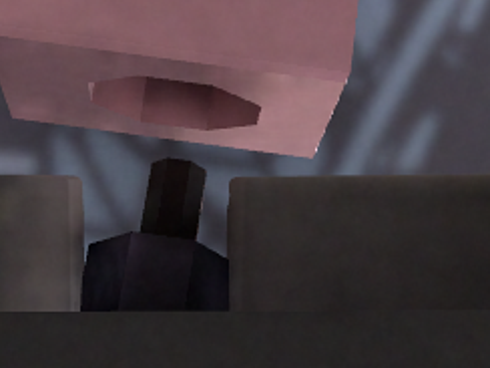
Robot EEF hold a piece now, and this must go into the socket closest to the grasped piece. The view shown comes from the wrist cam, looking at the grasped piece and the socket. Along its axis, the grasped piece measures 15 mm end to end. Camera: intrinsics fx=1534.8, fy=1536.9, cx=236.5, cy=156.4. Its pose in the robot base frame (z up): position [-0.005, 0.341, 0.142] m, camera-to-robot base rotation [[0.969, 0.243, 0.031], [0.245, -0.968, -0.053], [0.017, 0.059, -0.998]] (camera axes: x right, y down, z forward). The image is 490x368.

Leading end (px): (179, 172)
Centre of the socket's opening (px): (174, 104)
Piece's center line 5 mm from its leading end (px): (167, 239)
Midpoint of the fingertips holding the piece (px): (155, 275)
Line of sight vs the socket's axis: 75°
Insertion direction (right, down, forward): [0.12, -0.96, 0.24]
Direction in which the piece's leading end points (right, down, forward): [0.13, -0.87, 0.47]
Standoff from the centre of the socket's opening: 0.003 m
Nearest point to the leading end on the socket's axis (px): (168, 149)
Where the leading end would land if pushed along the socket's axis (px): (184, 129)
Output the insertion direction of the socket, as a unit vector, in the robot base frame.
[-0.11, 0.95, -0.29]
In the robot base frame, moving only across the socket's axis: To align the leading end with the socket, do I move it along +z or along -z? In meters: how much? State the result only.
+z, 0.006 m
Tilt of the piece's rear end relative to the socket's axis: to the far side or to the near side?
Near side
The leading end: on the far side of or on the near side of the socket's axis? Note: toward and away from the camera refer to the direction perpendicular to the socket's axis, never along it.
Far side
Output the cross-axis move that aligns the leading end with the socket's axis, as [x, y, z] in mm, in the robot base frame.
[-1.0, 1.6, 5.7]
